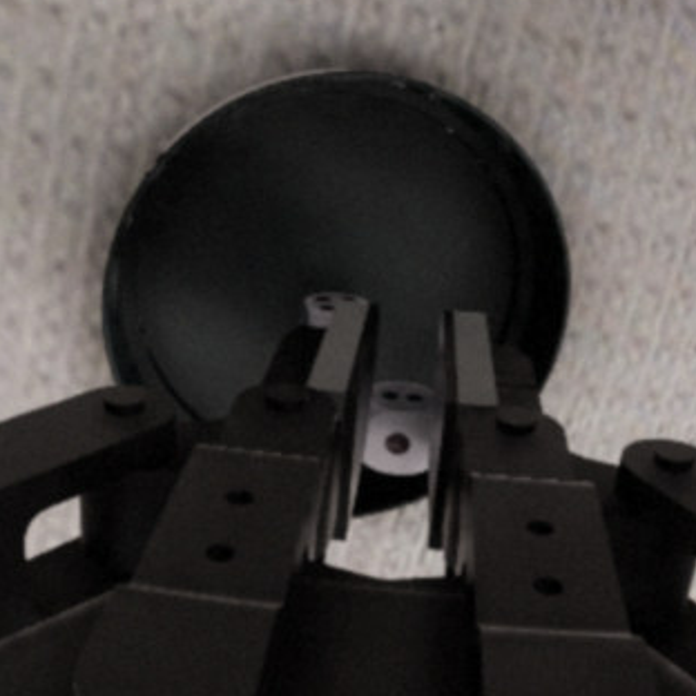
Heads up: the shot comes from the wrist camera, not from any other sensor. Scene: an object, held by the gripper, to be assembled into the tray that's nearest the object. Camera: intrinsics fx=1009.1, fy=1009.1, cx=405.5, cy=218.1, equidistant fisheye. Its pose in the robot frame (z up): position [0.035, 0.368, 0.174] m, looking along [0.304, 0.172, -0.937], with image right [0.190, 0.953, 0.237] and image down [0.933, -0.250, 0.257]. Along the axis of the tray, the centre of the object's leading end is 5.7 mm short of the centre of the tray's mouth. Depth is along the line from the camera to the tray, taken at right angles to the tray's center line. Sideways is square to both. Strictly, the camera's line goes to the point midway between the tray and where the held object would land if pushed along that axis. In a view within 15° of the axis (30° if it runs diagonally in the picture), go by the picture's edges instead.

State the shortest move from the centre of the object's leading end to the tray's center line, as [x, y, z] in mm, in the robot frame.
[-17.6, -4.6, 0.0]
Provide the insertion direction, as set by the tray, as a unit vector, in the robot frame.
[0.00, 0.00, -1.00]
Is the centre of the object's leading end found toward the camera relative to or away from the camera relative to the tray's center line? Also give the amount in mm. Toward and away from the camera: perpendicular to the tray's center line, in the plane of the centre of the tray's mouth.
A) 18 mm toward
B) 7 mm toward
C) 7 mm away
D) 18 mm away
D
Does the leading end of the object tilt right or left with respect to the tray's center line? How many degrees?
Right, 15°
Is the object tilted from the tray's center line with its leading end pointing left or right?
Right
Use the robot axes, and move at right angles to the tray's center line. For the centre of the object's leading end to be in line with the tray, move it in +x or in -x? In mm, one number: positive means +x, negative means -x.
-18
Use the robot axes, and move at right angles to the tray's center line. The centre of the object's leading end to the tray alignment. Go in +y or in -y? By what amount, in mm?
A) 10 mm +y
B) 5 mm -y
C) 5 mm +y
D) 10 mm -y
B
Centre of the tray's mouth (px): (346, 314)
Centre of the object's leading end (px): (400, 411)
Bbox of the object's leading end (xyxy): [364, 378, 437, 444]
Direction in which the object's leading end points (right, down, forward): [0.04, -0.28, 0.96]
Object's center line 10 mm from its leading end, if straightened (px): (415, 438)
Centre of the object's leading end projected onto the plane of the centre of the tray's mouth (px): (393, 397)
